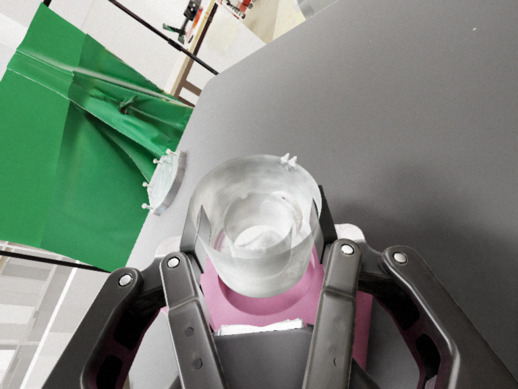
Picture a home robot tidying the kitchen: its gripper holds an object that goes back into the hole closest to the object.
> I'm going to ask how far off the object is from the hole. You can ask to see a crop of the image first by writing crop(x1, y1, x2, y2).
crop(170, 170, 370, 370)
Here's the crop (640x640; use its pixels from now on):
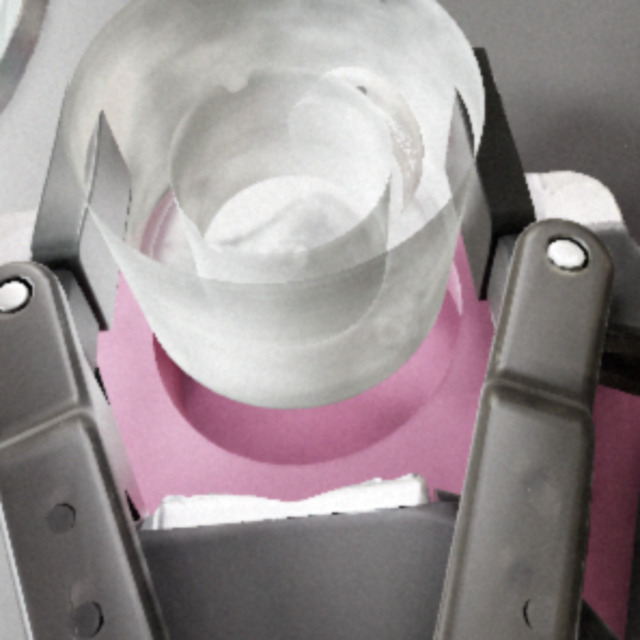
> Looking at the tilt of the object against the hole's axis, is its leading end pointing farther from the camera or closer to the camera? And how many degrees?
farther, 7°
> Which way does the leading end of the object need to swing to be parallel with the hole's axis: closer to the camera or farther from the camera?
closer
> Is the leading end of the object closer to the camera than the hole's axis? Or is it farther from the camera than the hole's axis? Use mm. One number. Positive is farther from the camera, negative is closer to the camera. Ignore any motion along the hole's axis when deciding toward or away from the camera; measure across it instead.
+6.0
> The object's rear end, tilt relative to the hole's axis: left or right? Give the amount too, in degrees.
right, 6°
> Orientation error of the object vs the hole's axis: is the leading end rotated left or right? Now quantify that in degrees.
left, 6°
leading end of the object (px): (292, 254)
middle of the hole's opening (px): (302, 301)
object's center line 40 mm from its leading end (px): (276, 128)
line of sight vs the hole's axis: 31°
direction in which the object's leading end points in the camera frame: [0.07, 0.64, 0.76]
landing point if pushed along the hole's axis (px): (299, 273)
